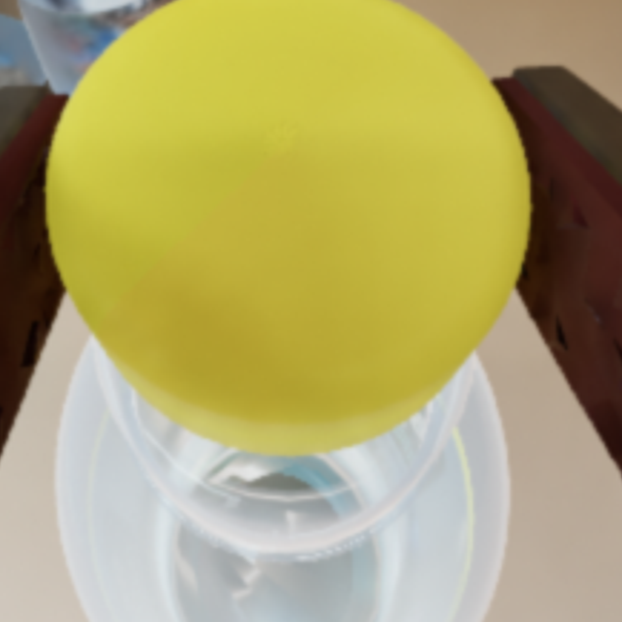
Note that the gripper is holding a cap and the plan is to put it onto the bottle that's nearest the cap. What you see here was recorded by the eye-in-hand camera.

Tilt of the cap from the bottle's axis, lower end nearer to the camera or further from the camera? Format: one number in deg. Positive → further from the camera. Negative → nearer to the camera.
5
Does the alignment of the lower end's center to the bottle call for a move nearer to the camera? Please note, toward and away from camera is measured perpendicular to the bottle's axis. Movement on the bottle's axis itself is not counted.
yes
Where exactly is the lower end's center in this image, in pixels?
(281, 227)
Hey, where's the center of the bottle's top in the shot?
(281, 300)
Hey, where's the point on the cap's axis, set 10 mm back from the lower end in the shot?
(282, 183)
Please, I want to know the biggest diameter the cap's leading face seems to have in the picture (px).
410
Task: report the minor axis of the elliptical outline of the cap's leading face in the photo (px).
391
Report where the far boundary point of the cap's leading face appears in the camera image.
(284, 63)
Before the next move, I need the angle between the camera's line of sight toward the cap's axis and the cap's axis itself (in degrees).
22
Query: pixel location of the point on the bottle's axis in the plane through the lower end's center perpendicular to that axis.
(281, 288)
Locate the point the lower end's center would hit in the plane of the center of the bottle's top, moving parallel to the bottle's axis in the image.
(280, 240)
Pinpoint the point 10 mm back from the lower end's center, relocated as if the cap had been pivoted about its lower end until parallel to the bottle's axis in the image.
(282, 174)
